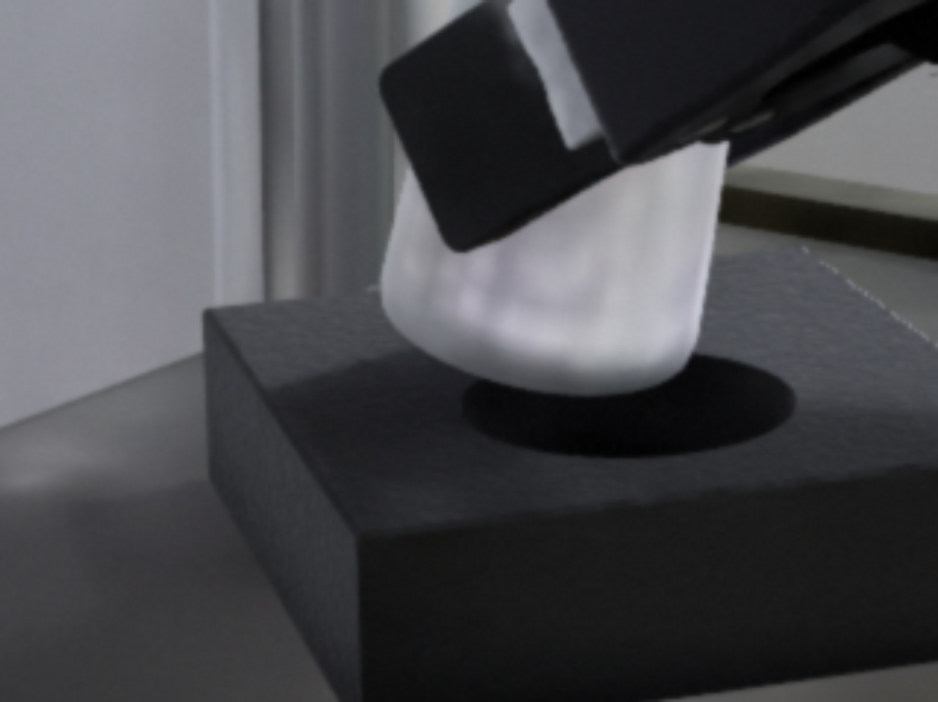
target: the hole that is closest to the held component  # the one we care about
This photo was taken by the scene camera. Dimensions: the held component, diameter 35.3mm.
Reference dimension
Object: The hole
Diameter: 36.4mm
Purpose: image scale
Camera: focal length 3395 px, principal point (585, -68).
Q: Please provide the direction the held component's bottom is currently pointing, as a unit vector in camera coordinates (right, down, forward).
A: [-0.19, 0.93, 0.33]

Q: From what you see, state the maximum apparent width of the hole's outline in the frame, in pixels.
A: 338 px

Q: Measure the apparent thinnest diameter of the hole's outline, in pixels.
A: 108 px

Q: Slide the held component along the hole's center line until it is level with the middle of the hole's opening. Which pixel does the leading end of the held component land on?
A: (537, 377)

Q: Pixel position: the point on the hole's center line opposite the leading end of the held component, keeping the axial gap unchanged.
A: (626, 344)

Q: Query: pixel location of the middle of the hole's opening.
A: (627, 401)

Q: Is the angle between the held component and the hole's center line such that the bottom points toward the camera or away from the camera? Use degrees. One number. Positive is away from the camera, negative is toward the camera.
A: 9

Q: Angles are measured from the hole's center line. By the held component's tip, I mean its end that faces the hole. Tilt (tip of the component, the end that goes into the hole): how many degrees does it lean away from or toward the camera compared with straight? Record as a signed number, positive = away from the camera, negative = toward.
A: 9°

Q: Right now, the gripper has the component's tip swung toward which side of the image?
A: Left

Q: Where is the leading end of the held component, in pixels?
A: (536, 321)

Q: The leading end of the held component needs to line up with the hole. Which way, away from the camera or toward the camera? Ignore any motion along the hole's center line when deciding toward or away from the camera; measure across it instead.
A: Toward

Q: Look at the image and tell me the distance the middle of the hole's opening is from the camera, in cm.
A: 36.9 cm

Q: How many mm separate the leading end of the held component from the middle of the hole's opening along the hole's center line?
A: 6.4 mm
